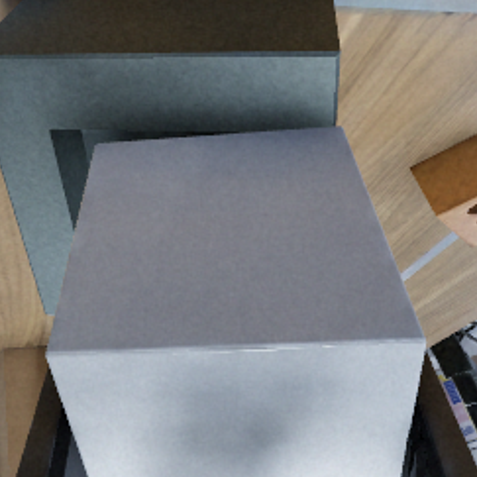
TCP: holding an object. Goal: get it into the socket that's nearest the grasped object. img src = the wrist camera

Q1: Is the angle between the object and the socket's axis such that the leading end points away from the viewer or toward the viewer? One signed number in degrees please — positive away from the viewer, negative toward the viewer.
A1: 1
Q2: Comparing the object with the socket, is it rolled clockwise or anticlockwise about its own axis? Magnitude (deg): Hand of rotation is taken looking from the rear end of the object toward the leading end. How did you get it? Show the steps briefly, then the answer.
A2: Across its leading end, its midline runs from (113, 231) to (337, 219)
Matched to the socket, that would run from (113, 230) to (337, 220)
So it's rolled about 1° anticlockwise
So: 1 degree anticlockwise
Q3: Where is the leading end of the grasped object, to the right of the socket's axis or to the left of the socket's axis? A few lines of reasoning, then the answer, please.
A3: Leading end at (223, 225), socket at (169, 219)
Gap along the axis ≈ 5.5 mm
Pushed straight in, it lands at (225, 212)
Its miss has a component of 53.0 px to the right
Scale that way ≈ 3.29 px/mm
Offset = 53.0 / 3.29 = 16.1 mm
So: right
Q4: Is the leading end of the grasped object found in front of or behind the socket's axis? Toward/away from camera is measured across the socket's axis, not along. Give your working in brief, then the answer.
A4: Leading end at (223, 225), socket at (169, 219)
Gap along the axis ≈ 5.5 mm
Pushed straight in, it lands at (225, 212)
Its miss has a component of 18.8 px toward the viewer
Scale that way ≈ 2.44 px/mm
Offset = 18.8 / 2.44 = 7.7 mm
So: in front
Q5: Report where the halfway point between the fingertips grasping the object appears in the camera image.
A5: (230, 322)
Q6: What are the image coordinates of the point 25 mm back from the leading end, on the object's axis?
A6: (228, 293)
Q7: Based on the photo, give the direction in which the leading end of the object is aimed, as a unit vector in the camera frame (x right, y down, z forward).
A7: [0.05, -0.54, 0.84]
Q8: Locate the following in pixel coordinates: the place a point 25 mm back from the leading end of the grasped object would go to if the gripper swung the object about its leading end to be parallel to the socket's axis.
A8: (213, 291)
